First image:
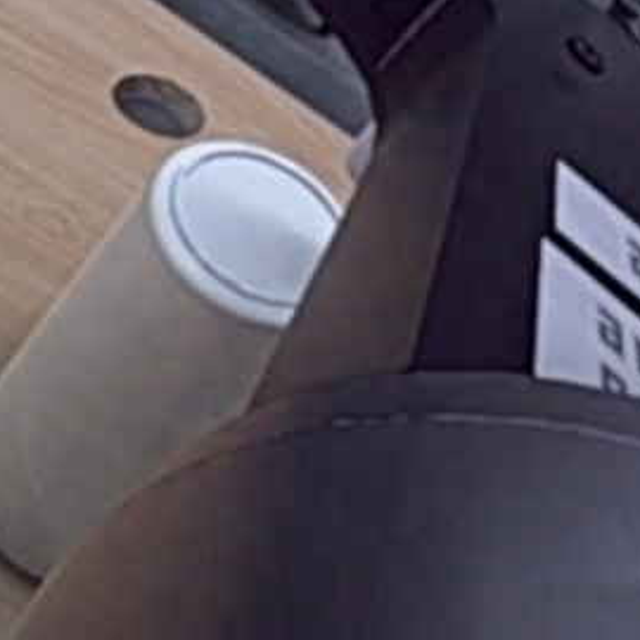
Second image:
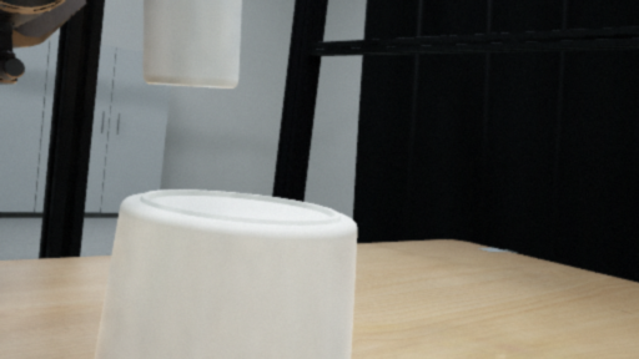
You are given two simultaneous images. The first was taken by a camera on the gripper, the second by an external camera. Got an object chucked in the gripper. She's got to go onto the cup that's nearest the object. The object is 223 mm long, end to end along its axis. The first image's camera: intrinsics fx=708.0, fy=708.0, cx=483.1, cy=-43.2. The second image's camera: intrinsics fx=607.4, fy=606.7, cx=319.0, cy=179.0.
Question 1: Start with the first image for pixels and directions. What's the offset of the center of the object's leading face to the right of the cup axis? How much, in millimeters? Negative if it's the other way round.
18.3
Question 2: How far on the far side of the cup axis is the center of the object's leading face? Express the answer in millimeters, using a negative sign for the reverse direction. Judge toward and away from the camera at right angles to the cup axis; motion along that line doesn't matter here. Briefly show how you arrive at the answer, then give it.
The first image: lower end at (378, 182), cup at (265, 222)
The second image: lower end at (191, 86), cup at (242, 209)
Let g be the gap along the axis, d the offset away from the first image's camera, and s the offset to the right in the first image
s ≈ 18.3 mm
In the first image it looks 23.9 mm out along the axis: 0.8 g + 0.6 d - 0.03 s = 23.9
In the second image it looks 30.5 mm out along the axis: 0.99 g - 0.11 d - 0.07 s = 30.5
Solving: g = 31.9 mm, d = -1.8 mm
Answer: -1.8
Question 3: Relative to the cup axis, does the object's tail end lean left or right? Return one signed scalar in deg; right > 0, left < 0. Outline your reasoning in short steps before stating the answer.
Lower end at (378, 182)
10 mm back along its center line: (402, 156)
If it were straight, that would be at (399, 154)
The difference has a component of 3.4 px right
At about 3.76 px/mm, that's 3.4 / 3.76 = 0.9 mm
Its tail end leans asin(0.9 / 10) = 5° that way, so its lower end points left
Answer: 5
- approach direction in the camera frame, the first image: [-0.59, 0.79, 0.19]
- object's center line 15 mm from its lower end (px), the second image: (192, 27)
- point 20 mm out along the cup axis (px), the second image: (250, 138)
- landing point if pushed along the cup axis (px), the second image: (179, 206)
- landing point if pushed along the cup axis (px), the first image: (314, 265)
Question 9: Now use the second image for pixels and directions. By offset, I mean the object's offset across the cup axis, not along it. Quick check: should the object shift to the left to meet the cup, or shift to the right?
It should shift to the right.
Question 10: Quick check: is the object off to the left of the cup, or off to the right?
It's off to the left.
